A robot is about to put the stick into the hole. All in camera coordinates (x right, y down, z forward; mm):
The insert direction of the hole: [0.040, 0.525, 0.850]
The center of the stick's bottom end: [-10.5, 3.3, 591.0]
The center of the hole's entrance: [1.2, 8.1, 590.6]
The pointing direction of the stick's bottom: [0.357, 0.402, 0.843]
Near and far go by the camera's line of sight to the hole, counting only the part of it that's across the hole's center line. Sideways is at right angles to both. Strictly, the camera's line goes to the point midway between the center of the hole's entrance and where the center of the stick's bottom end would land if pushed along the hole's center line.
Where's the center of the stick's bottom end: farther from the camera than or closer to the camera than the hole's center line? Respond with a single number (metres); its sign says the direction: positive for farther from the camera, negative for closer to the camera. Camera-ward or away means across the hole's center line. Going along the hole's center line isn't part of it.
+0.0053
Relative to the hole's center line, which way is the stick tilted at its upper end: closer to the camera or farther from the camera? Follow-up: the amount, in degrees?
5° closer
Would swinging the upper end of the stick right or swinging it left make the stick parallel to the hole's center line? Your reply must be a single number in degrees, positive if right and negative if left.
+19
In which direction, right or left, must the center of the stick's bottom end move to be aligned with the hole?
Right
